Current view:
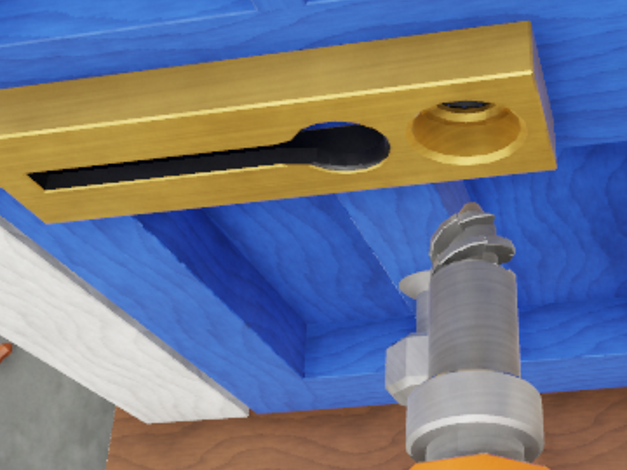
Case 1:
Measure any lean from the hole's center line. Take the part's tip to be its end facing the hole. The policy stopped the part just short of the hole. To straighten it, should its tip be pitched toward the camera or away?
Its tip should be pitched toward the camera.
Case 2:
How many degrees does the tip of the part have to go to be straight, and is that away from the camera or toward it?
10°, toward the camera
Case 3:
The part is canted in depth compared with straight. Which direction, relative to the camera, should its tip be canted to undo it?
Toward the camera
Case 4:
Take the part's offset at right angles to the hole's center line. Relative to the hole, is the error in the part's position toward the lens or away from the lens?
Toward the lens
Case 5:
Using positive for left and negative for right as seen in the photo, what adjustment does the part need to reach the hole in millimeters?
+0.6 mm
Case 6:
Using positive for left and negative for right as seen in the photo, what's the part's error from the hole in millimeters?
-0.6 mm
